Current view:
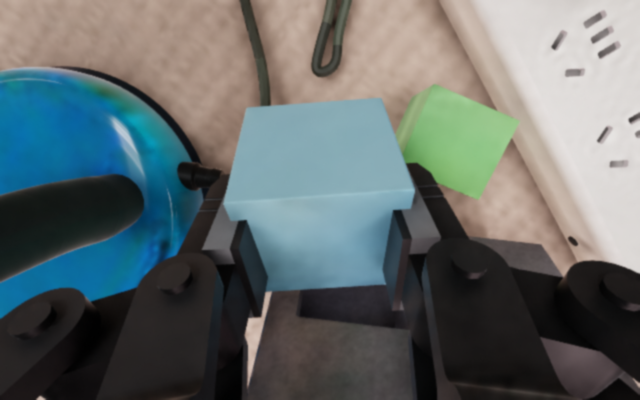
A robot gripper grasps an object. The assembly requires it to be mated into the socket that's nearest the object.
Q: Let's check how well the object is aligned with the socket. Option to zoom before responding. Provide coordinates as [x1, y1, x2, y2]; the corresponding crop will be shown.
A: [140, 50, 490, 400]
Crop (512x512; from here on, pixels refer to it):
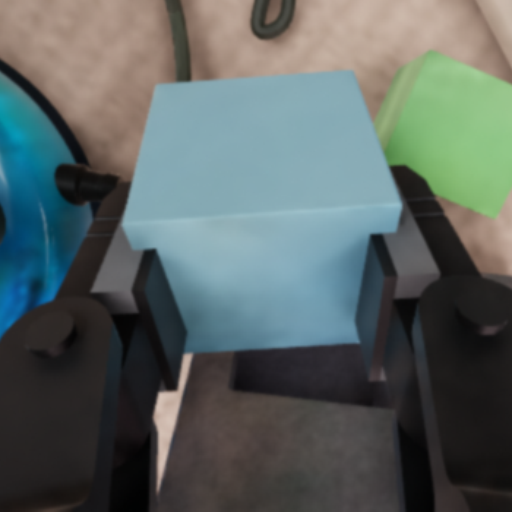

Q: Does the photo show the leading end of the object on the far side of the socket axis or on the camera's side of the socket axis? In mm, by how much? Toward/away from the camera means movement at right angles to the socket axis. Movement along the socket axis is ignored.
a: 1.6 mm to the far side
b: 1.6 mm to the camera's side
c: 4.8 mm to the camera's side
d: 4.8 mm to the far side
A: c

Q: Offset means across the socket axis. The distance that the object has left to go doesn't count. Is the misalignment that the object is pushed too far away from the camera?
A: No

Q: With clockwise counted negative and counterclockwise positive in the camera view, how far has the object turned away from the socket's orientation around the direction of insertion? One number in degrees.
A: +7°

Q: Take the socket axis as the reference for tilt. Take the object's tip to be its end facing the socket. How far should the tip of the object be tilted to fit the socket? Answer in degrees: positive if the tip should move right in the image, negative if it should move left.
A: -5°

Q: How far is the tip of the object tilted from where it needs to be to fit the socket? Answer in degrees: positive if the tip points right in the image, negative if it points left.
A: +5°

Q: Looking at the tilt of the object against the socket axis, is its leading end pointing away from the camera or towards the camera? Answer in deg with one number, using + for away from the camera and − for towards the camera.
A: 11

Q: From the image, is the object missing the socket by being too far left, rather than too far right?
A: Yes

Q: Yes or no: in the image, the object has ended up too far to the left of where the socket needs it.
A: Yes

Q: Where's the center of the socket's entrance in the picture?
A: (314, 331)

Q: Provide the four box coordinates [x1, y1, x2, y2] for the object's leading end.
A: [178, 208, 370, 355]

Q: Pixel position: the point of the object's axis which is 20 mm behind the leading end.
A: (265, 206)

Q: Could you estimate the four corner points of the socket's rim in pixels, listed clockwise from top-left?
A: (247, 270), (381, 286), (403, 410), (227, 389)

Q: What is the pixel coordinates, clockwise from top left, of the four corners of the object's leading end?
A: (191, 218), (340, 208), (370, 342), (178, 355)

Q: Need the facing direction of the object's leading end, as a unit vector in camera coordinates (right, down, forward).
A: [0.05, 0.67, 0.74]

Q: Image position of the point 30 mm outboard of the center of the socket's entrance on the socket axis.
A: (336, 237)

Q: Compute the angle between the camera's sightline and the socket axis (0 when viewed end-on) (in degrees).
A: 39

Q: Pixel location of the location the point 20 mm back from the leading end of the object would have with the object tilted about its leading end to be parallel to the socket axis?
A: (279, 194)

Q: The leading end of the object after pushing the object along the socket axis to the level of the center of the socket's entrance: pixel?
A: (262, 337)

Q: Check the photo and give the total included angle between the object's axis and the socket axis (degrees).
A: 12

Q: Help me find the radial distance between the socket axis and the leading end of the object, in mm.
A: 13.0
